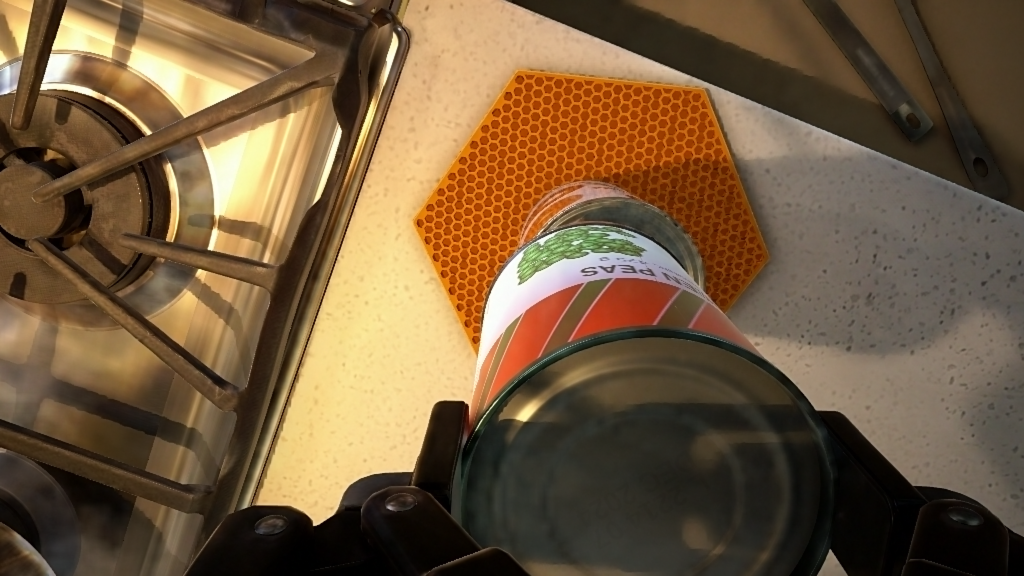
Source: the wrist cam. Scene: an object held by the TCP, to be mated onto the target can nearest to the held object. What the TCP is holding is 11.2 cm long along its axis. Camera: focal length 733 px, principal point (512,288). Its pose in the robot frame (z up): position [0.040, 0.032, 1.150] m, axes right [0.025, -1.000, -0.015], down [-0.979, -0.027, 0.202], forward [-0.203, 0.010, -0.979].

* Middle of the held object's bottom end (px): (590,329)
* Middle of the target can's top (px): (611,291)
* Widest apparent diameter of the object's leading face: 221 px
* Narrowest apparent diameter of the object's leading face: 207 px
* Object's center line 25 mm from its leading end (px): (598,355)
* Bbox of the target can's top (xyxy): [516, 196, 705, 382]
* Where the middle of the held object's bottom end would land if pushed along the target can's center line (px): (582,305)
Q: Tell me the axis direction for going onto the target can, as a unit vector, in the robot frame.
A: [0.00, 0.00, -1.00]
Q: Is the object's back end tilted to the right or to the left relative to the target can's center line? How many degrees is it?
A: 0°
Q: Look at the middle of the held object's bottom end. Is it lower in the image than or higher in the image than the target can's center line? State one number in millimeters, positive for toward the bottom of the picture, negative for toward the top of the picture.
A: +5.3
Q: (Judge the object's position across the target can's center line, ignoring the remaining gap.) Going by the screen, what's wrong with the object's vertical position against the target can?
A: It's low
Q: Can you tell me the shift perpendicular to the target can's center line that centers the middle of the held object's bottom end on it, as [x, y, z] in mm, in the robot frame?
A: [5.6, -11.1, 0.0]
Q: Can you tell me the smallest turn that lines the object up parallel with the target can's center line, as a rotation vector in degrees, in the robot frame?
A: [0, 4, 0]
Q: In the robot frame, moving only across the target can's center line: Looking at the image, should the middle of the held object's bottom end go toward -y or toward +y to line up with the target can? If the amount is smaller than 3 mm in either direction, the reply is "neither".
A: -y
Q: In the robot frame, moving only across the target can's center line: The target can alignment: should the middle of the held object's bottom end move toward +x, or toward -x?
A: +x
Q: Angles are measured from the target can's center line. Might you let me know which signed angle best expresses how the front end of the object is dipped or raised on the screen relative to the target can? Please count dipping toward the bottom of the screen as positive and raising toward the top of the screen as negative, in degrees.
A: -4°
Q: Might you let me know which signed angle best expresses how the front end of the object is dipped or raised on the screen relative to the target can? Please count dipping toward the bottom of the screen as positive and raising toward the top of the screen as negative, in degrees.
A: -4°
